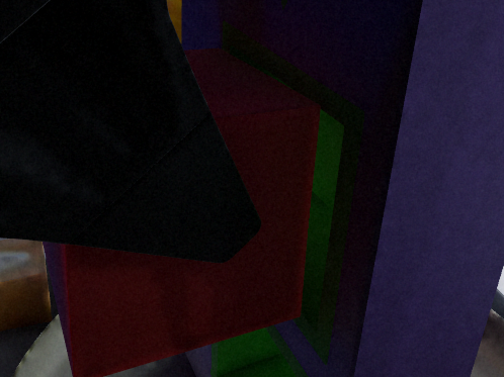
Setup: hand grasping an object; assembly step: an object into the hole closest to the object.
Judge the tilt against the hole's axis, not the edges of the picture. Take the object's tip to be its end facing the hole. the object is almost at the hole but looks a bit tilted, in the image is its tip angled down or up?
its tip is angled down.
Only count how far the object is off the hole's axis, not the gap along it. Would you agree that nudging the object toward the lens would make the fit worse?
No
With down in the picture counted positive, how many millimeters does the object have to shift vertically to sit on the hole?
2.5 mm
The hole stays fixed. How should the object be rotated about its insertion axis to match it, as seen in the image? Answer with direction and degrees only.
clockwise 5 degrees
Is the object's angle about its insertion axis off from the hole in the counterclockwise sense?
Yes.
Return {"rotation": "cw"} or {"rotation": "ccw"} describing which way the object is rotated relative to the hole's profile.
{"rotation": "ccw"}
